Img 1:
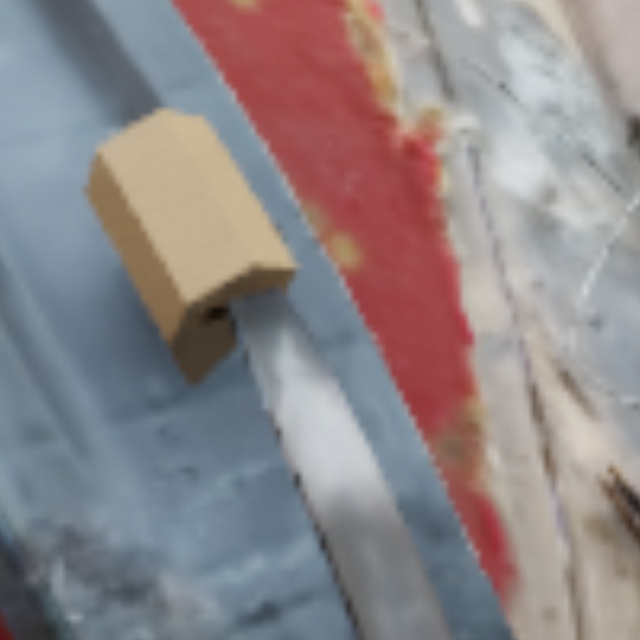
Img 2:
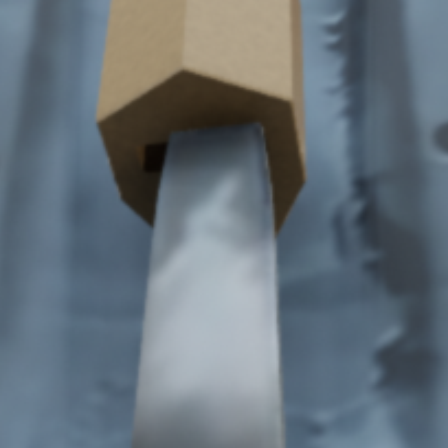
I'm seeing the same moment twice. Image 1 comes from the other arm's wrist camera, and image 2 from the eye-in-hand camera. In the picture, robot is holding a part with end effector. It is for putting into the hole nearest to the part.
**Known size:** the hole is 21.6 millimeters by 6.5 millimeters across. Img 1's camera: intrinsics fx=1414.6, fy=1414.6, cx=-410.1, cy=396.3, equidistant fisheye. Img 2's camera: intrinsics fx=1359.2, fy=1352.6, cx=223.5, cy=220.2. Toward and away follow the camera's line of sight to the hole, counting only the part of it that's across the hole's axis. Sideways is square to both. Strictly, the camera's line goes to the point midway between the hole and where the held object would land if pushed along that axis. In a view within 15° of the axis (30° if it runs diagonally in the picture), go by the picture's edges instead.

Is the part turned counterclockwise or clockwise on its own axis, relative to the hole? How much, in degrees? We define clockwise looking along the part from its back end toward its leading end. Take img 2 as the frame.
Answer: Counterclockwise, 1°
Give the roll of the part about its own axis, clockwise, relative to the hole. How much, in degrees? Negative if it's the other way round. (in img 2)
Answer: -1
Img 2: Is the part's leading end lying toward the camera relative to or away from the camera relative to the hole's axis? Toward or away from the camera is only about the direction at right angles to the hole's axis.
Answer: Toward
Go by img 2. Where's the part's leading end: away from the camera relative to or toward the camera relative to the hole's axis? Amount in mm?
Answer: Toward, 6 mm
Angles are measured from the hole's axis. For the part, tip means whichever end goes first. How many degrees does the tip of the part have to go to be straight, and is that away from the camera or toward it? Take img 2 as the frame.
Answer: 5°, away from the camera
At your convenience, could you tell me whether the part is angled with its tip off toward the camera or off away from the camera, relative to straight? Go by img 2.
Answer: Toward
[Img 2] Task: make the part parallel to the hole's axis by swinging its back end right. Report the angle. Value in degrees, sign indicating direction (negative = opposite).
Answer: 0
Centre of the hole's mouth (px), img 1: [233, 308]
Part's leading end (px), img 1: [251, 295]
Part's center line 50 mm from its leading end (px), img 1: [341, 487]
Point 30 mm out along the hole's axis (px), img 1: [292, 414]
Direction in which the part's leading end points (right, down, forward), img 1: [-0.26, -0.87, 0.41]
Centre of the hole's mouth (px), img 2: [203, 153]
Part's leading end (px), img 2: [216, 131]
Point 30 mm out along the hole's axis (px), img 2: [196, 291]
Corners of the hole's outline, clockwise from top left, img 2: [134, 145], [265, 131], [271, 160], [142, 173]
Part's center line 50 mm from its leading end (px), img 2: [208, 399]
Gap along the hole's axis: 1 mm
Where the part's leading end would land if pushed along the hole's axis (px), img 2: [216, 128]
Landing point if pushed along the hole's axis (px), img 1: [250, 292]
